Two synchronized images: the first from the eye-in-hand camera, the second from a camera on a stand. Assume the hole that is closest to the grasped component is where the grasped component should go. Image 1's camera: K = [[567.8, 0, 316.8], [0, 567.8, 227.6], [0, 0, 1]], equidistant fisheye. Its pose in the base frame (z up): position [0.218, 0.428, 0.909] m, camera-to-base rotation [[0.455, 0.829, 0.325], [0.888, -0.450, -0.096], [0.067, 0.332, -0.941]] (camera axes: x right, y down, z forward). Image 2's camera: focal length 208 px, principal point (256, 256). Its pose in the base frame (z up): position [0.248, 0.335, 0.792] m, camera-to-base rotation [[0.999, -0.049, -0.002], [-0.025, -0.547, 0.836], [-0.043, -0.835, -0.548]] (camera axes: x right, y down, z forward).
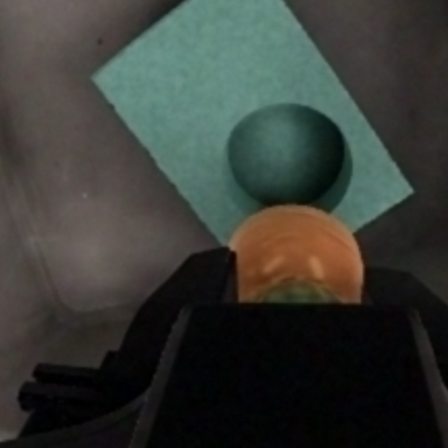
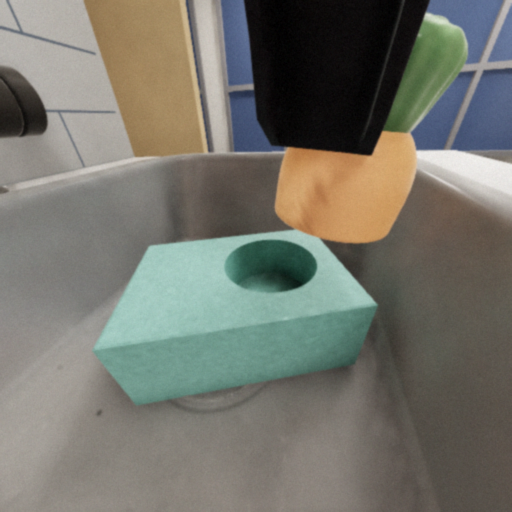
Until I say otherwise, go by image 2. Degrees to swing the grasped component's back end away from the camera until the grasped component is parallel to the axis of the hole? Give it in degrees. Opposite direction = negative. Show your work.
Leading end at (328, 214)
10 mm back along its center line: (337, 185)
If it were straight, that would be at (333, 185)
The difference has a component of 0.2 px closer to the camera
At about 0.93 px/mm, that's 0.2 / 0.93 = 0.2 mm
Its back end leans asin(0.2 / 10) = 1° that way, so its leading end points farther from the camera
Answer: 1
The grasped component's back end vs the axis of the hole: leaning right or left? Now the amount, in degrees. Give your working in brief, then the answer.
Leading end at (328, 214)
10 mm back along its center line: (337, 185)
If it were straight, that would be at (333, 185)
The difference has a component of 4.4 px right
At about 3.31 px/mm, that's 4.4 / 3.31 = 1.3 mm
Its back end leans asin(1.3 / 10) = 7° that way, so its leading end points left
Answer: Right, 7°
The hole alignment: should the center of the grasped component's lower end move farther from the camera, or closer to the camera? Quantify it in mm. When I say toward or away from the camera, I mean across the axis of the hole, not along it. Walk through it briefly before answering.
Image 2: leading end at (328, 214), hole at (269, 261)
Image 1: leading end at (292, 263), hole at (286, 167)
Let g be the gap along the axis, d the offset away from image 2's camera, and s the offset to the right in image 2
s ≈ 21.1 mm
In image 2 it looks 16.0 mm out along the axis: 0.82 g + 0.57 d - 0.08 s = 16.0
In image 1 it looks -0.2 mm across the axis (right is positive): 0.98 d + 0.21 s = -0.2
Solving: g = 24.9 mm, d = -4.7 mm
Answer: Farther, 4.7 mm
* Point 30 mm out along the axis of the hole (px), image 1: (288, 194)
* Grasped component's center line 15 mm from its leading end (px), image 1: (294, 293)
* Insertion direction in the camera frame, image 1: [-0.07, -0.33, 0.94]
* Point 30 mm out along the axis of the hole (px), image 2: (269, 194)
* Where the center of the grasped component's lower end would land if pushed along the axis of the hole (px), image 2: (319, 271)
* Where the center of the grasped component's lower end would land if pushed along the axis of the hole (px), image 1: (290, 233)
